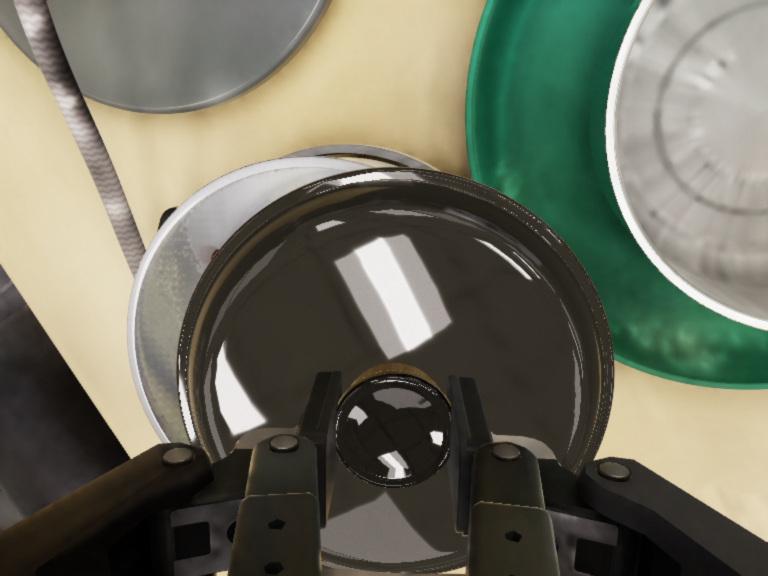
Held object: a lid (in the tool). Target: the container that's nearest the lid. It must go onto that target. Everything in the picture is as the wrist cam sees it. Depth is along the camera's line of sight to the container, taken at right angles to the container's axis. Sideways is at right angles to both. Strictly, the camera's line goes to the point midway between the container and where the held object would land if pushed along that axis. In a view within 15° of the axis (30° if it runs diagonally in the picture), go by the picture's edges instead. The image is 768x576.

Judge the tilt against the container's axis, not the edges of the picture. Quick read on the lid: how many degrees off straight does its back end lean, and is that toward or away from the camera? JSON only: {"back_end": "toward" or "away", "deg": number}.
{"back_end": "toward", "deg": 4}

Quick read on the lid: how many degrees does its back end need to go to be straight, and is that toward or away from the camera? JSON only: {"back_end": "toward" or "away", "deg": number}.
{"back_end": "away", "deg": 4}

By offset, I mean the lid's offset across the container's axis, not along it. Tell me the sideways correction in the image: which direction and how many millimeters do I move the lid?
Left, 23.8 mm

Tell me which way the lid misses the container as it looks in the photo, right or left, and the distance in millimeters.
Right, 23.8 millimeters

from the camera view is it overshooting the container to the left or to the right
to the right

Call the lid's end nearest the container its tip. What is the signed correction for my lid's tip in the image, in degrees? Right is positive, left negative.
6°

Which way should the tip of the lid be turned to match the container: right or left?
Right
